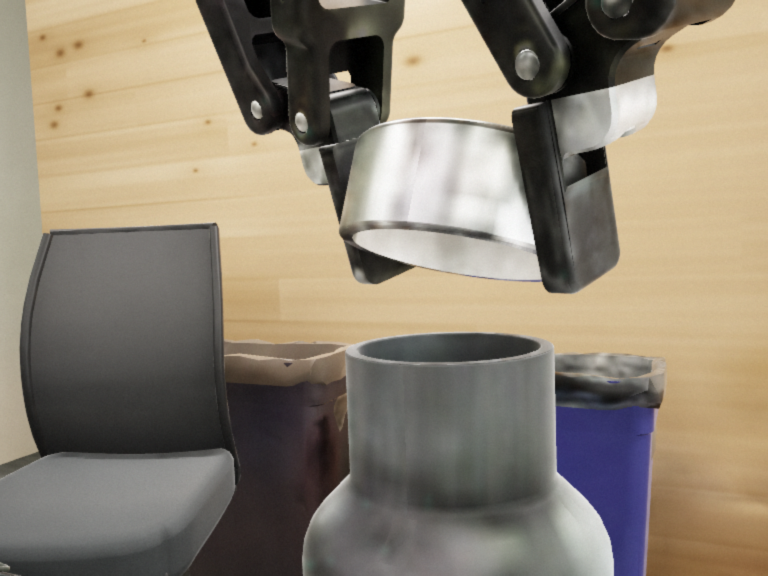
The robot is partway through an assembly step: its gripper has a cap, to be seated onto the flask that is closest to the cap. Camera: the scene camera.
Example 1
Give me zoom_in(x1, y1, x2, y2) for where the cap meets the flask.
zoom_in(170, 60, 560, 450)
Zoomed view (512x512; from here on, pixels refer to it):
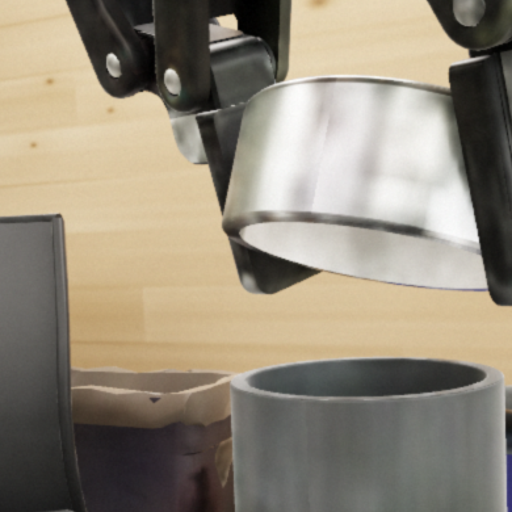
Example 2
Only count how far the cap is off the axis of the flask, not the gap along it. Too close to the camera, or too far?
Too far.
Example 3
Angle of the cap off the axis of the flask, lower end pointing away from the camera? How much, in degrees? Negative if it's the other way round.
-12
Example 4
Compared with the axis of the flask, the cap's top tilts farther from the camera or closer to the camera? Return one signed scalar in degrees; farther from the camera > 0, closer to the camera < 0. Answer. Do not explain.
12
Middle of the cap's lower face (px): [374, 258]
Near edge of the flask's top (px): [364, 400]
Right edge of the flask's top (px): [504, 371]
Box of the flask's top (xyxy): [230, 356, 504, 400]
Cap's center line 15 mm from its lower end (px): [388, 178]
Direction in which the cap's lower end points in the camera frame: [-0.18, 0.98, -0.11]
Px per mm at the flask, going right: 5.6
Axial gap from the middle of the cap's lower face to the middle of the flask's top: 20.5 mm
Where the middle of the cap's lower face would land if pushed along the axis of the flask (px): [378, 372]
